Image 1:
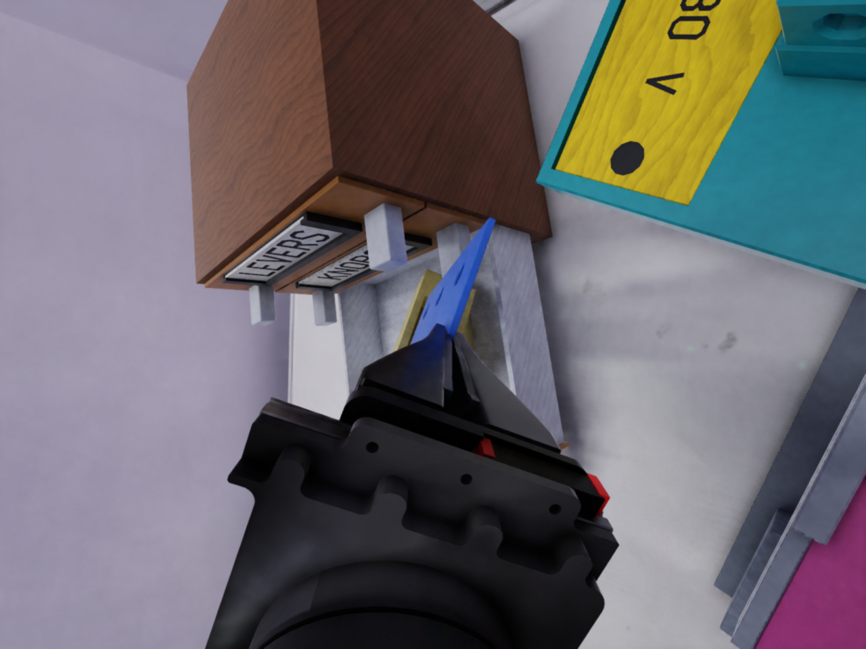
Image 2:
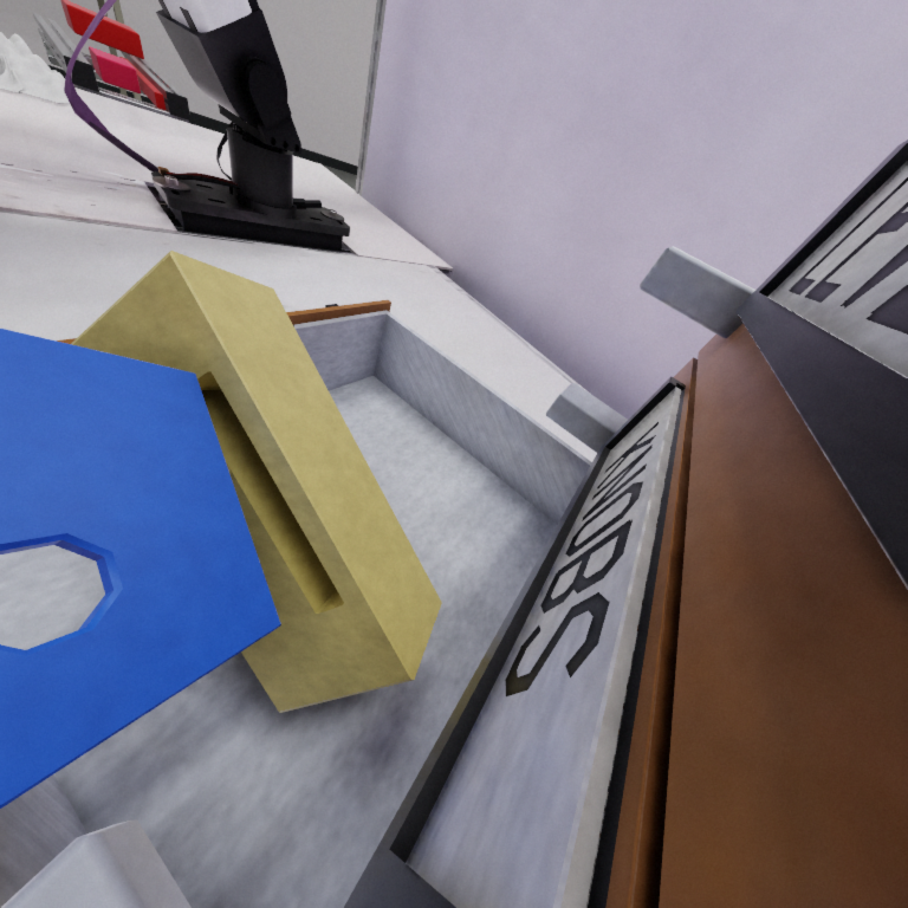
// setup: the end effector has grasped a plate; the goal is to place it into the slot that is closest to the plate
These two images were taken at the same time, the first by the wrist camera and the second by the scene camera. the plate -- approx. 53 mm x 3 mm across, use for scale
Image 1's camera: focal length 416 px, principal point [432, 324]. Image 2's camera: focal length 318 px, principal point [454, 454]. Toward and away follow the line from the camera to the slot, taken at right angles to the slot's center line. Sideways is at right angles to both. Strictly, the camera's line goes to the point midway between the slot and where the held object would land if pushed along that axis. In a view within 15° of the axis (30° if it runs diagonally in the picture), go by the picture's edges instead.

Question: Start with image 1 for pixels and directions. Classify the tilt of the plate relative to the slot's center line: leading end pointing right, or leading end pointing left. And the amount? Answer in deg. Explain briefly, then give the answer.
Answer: Leading end at [417, 329]
50 mm back along its center line: [430, 317]
If it were straight, that would be at [438, 301]
The difference has a component of 7.5 px left
At about 1.58 px/mm, that's 7.5 / 1.58 = 4.7 mm
Its back end leans asin(4.7 / 50) = 5° that way, so its leading end points right
=> 5° right

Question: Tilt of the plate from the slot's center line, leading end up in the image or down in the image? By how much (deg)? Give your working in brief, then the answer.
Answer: Leading end at [417, 329]
50 mm back along its center line: [430, 317]
If it were straight, that would be at [438, 301]
The difference has a component of 15.5 px down in the image
At about 1.5 px/mm, that's 15.5 / 1.5 = 10.3 mm
Its back end leans asin(10.3 / 50) = 12° that way, so its leading end points up in the image
=> 12° up

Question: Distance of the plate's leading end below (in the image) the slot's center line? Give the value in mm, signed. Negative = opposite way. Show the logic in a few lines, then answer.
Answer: Leading end at [417, 329], slot at [418, 330]
Gap along the axis ≈ 8.3 mm
Pushed straight in, it lands at [415, 333]
Its miss has a component of 3.4 px down in the image
Scale that way ≈ 1.26 px/mm
Offset = 3.4 / 1.26 = 2.7 mm
=> +2.7

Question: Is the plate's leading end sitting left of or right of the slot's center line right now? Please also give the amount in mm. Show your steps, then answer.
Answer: Leading end at [417, 329], slot at [418, 330]
Gap along the axis ≈ 8.3 mm
Pushed straight in, it lands at [415, 333]
Its miss has a component of 3.9 px left
Scale that way ≈ 1.32 px/mm
Offset = 3.9 / 1.32 = 3.0 mm
=> 3.0 mm left

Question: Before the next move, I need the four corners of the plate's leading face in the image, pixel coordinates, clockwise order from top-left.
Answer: [428, 295], [432, 297], [406, 365], [402, 363]

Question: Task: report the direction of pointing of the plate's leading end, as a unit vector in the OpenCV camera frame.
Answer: [-0.19, 0.16, 0.97]

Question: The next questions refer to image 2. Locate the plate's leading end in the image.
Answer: [232, 495]

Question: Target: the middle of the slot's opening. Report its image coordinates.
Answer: [266, 499]

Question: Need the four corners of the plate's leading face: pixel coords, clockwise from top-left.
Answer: [186, 379], [196, 372], [282, 624], [270, 629]

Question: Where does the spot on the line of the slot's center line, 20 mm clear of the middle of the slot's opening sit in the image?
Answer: [172, 543]

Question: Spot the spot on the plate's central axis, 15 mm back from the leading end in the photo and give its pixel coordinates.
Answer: [138, 508]

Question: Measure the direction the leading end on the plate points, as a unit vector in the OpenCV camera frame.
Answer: [0.27, 0.00, 0.96]

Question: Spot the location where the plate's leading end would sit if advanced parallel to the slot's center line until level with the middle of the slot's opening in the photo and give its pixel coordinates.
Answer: [264, 482]

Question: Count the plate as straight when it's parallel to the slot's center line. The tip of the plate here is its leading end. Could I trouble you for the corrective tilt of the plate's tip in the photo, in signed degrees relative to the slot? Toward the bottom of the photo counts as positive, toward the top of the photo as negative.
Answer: -13°

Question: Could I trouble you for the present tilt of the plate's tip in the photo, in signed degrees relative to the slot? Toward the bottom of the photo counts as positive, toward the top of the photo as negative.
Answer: +13°
